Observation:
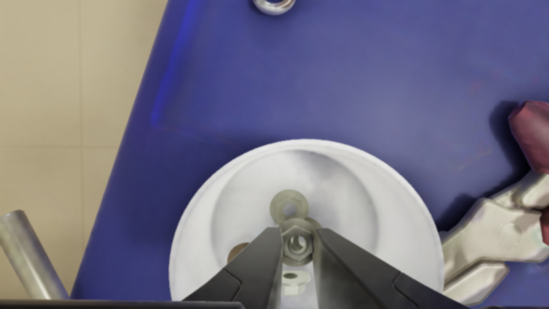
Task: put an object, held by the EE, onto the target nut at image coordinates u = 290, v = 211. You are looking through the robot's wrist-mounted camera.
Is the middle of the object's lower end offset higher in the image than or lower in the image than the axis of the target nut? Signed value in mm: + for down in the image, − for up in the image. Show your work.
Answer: Leading end at [295, 242], target nut at [290, 211]
Gap along the axis ≈ 18.6 mm
Pushed straight on, it lands at [291, 226]
Its miss has a component of 15.0 px down in the image
Scale that way ≈ 2.89 px/mm
Offset = 15.0 / 2.89 = 5.2 mm
Answer: 5.2
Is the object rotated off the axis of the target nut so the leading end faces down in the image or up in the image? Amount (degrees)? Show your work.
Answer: Leading end at [295, 242]
10 mm back along its center line: [299, 247]
If it were straight, that would be at [298, 252]
The difference has a component of 5.6 px up in the image
At about 3.68 px/mm, that's 5.6 / 3.68 = 1.5 mm
Its rear end leans asin(1.5 / 10) = 9° that way, so its leading end points down in the image
Answer: 9 deg down
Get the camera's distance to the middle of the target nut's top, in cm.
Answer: 13.1 cm
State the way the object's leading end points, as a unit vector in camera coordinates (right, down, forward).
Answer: [-0.03, 0.10, 0.99]
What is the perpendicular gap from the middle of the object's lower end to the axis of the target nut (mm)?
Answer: 5.2
